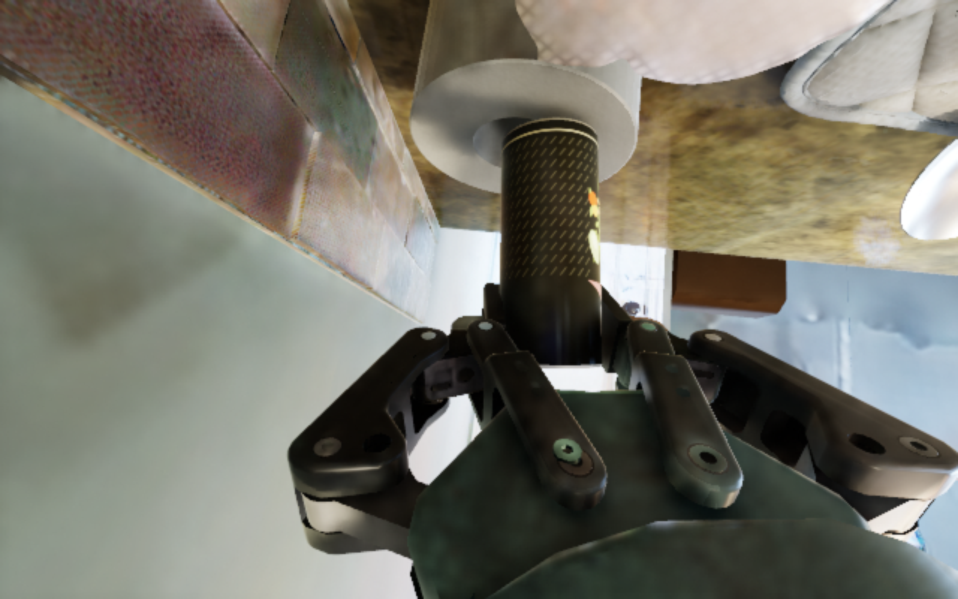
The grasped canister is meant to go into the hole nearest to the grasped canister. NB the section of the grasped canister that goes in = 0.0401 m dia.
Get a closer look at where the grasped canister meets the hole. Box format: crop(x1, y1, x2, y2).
crop(320, 0, 810, 490)
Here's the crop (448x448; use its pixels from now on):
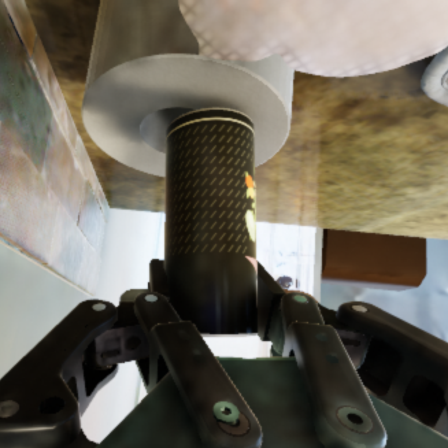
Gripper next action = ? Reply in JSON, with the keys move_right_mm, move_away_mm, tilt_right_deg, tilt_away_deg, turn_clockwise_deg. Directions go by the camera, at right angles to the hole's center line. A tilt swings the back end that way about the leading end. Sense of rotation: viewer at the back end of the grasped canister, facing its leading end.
{"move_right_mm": -12.4, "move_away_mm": 8.9, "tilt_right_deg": -7, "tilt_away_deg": -4, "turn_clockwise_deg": 0}
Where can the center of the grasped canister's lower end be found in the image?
(208, 131)
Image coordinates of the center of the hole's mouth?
(182, 135)
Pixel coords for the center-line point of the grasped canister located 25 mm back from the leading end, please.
(209, 184)
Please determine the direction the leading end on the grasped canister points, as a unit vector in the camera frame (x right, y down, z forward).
[0.01, -0.99, 0.11]
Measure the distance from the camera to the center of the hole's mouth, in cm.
18.6 cm
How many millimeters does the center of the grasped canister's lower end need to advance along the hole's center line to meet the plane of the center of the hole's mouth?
2.9 mm
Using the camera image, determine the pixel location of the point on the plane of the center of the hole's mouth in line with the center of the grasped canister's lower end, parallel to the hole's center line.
(209, 126)
